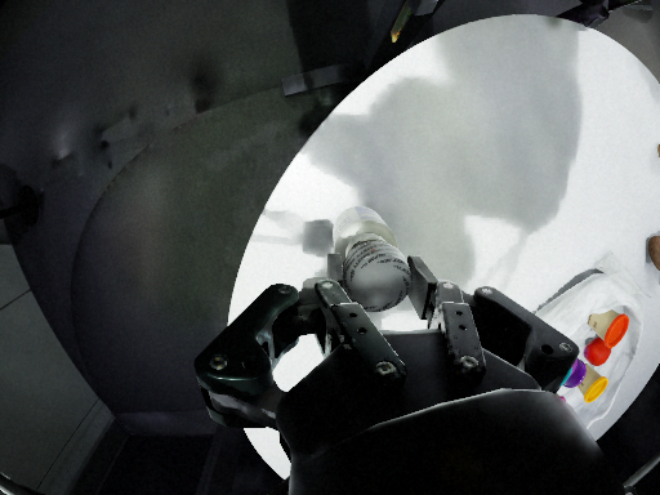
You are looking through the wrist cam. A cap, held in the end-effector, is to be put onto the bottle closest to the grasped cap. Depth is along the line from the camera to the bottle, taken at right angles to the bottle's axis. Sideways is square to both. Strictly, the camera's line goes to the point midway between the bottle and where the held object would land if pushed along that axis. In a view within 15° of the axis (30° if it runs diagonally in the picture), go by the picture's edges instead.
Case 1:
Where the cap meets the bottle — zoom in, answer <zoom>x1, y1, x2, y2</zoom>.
<zoom>310, 200, 440, 330</zoom>
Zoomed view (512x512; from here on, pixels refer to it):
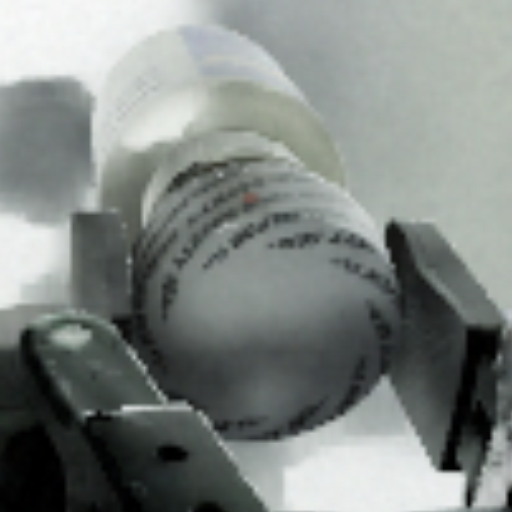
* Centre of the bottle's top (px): (241, 246)
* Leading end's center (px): (250, 269)
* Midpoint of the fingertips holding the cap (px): (249, 269)
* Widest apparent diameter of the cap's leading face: 243 px
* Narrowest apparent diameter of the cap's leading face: 202 px
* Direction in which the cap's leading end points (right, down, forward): [-0.01, -0.49, 0.87]
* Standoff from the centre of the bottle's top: 15 mm
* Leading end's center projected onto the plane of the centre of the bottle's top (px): (237, 235)

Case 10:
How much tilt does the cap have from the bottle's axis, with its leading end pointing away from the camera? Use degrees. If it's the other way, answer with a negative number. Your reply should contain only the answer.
-11

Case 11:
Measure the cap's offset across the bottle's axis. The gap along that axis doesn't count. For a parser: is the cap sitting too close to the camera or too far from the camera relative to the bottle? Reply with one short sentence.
It is too close to the camera.

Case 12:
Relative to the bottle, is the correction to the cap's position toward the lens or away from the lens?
Away from the lens

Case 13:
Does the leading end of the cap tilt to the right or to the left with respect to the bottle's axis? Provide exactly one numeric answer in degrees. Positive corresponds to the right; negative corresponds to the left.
+4
